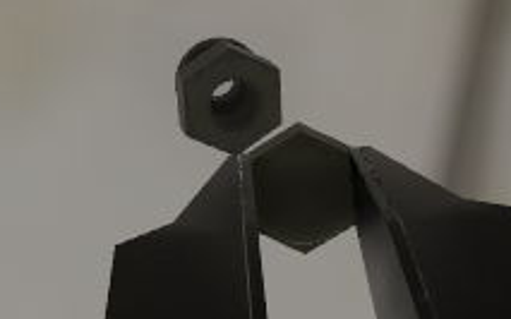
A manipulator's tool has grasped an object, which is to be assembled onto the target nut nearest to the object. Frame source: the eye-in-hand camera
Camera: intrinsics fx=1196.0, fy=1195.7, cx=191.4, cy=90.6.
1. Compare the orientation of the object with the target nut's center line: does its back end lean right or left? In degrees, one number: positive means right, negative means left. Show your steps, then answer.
Leading end at (300, 180)
10 mm back along its center line: (307, 214)
If it were straight, that would be at (327, 212)
The difference has a component of 19.5 px left
At about 8.89 px/mm, that's 19.5 / 8.89 = 2.2 mm
Its back end leans asin(2.2 / 10) = 13° that way, so its leading end points right
Answer: -13

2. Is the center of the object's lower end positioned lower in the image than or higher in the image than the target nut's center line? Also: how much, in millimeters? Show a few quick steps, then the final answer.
Leading end at (300, 180), target nut at (235, 104)
Gap along the axis ≈ 30.5 mm
Pushed straight on, it lands at (234, 105)
Its miss has a component of 1.6 px down in the image
Scale that way ≈ 6.86 px/mm
Offset = 1.6 / 6.86 = 0.2 mm
Answer: 0.2 mm lower

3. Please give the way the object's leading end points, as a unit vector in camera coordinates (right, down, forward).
[0.00, -0.30, 0.96]

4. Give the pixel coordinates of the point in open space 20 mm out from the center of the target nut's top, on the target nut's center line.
(275, 149)

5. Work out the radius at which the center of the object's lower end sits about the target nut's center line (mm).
0.2
